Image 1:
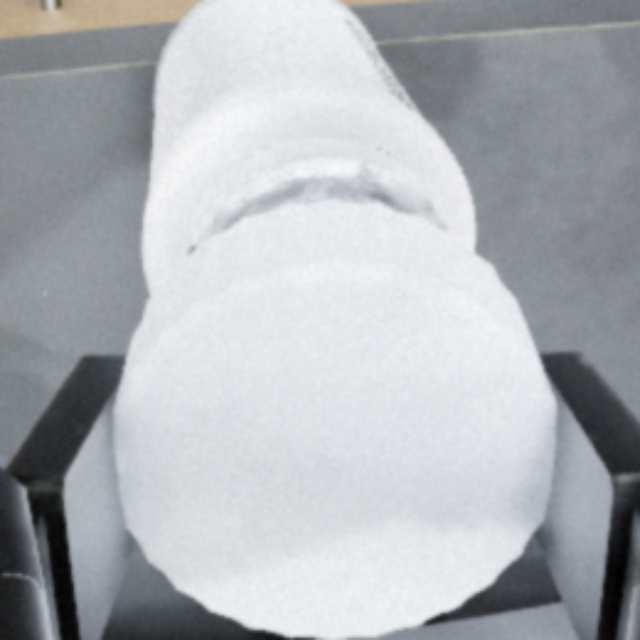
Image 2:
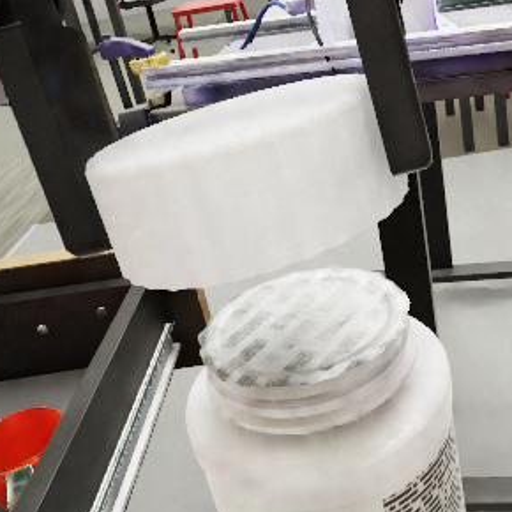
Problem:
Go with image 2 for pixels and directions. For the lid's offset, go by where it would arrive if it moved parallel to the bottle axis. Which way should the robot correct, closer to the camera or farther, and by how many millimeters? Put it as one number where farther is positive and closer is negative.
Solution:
+1 mm

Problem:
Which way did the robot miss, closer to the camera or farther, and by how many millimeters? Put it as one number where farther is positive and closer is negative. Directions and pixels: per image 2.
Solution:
-1 mm

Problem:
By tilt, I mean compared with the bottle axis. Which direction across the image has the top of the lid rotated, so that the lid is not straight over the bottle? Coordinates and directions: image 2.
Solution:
Left

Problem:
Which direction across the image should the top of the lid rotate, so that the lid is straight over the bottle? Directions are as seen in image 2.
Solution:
Right

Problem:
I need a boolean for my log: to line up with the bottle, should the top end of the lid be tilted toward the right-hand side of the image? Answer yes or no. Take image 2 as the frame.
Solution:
yes

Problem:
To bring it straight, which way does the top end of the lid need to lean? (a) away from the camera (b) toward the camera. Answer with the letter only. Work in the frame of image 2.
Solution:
b

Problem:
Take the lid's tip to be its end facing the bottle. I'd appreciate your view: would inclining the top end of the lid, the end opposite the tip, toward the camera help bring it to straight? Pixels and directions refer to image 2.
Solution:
Yes

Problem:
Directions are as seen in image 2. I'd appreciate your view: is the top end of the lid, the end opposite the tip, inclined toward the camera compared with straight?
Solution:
No

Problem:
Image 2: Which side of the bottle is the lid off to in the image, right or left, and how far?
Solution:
Left, 2 mm

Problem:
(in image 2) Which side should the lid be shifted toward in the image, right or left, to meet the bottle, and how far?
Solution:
Right, 2 mm
